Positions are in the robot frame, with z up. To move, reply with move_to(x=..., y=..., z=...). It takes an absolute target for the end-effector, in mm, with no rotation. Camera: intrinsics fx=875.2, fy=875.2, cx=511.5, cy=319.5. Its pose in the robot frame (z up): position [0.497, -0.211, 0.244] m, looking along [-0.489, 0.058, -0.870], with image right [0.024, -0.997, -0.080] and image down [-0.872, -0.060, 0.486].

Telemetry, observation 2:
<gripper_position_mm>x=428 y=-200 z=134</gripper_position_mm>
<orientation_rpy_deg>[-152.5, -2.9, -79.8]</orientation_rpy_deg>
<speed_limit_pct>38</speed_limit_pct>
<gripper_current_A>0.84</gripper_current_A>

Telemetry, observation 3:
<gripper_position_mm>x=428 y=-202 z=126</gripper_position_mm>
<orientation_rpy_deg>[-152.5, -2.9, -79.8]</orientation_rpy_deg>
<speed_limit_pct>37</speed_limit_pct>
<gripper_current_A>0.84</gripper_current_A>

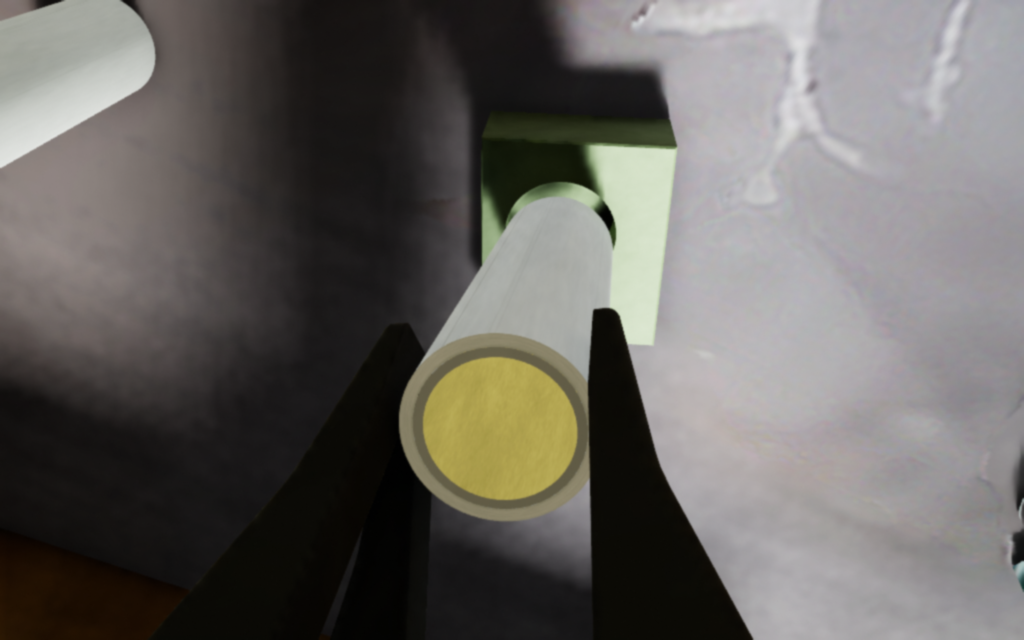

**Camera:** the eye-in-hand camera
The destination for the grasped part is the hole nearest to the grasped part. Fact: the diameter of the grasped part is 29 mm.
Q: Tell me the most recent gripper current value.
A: 0.84 A
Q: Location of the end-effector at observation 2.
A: x=428 y=-200 z=134
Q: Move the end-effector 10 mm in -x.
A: move_to(x=418, y=-202, z=126)
